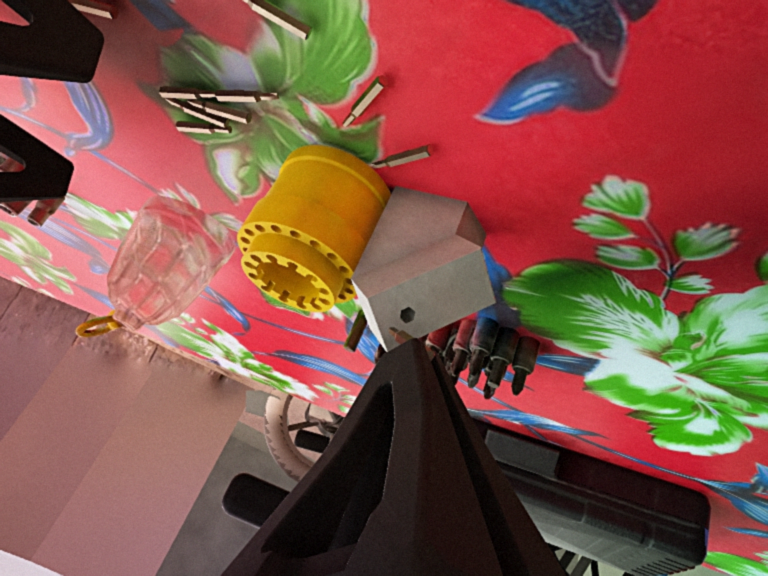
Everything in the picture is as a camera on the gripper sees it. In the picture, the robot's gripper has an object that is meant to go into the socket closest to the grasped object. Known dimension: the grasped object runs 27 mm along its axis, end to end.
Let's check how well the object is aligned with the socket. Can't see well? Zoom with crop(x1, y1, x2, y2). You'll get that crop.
crop(340, 270, 450, 380)
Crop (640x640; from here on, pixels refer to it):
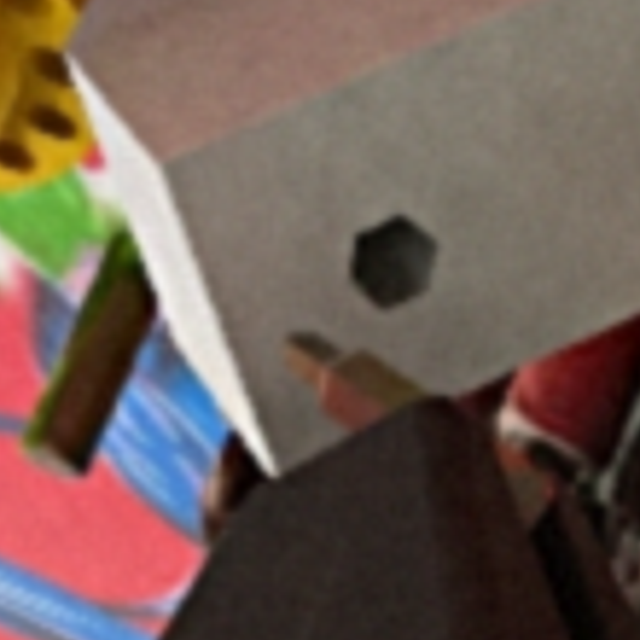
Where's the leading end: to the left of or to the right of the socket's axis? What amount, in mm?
7.6 mm left
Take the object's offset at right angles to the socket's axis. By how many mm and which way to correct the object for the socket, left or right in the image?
7.6 mm right
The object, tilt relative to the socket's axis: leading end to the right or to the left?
left
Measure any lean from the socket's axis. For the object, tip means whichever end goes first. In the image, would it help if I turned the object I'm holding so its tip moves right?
Yes
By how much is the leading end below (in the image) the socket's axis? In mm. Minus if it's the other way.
2.1
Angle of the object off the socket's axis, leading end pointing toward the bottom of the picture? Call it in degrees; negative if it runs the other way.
4.4
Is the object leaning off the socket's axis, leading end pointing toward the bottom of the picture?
yes
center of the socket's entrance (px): [392, 262]
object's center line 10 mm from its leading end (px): [365, 396]
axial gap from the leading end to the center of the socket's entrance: 4.7 mm
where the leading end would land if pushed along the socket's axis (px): [265, 311]
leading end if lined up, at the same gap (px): [420, 292]
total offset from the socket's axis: 7.9 mm
